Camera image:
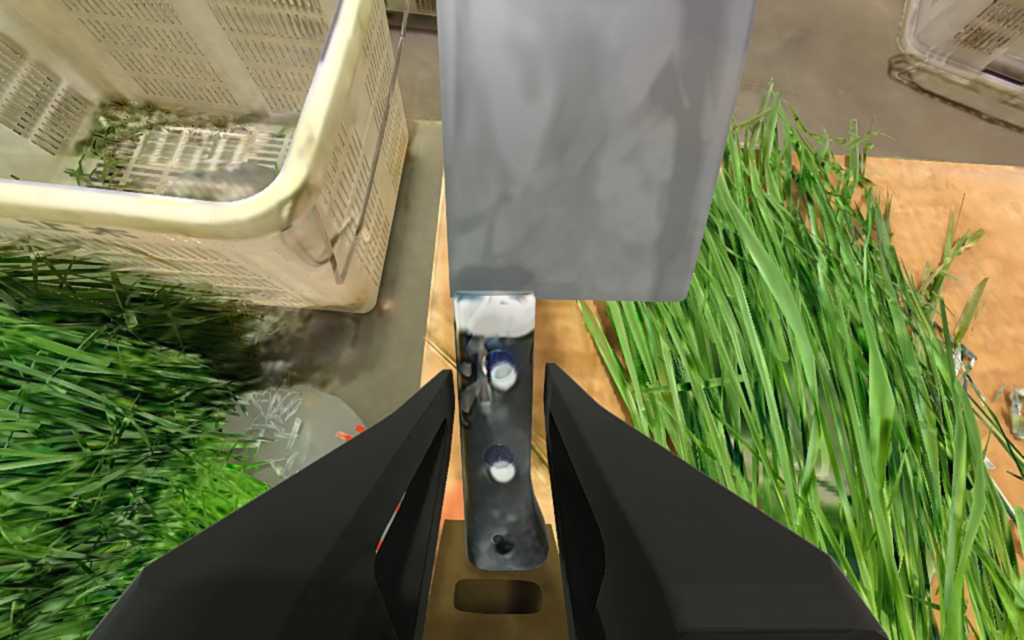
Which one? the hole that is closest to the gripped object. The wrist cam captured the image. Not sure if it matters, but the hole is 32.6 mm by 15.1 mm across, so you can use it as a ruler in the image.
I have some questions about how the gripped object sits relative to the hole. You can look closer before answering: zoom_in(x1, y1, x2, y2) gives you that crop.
zoom_in(350, 250, 740, 640)
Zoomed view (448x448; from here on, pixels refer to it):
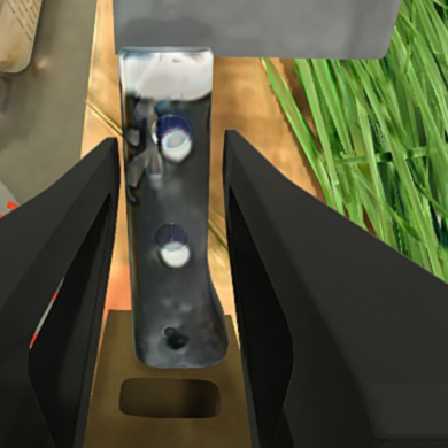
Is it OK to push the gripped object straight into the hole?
No. Tilt the gripped object's back end 14° farther from the camera, pivoting on its leading end. Shift the gripped object 2.0 mm closer to the camera. Then push it straight in.
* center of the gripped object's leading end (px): [174, 357]
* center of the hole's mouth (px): [170, 397]
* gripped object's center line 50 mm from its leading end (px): [189, 229]
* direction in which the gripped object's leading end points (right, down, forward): [-0.10, 0.94, 0.33]
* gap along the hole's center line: 12.3 mm
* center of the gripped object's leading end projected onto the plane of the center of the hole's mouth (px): [171, 392]
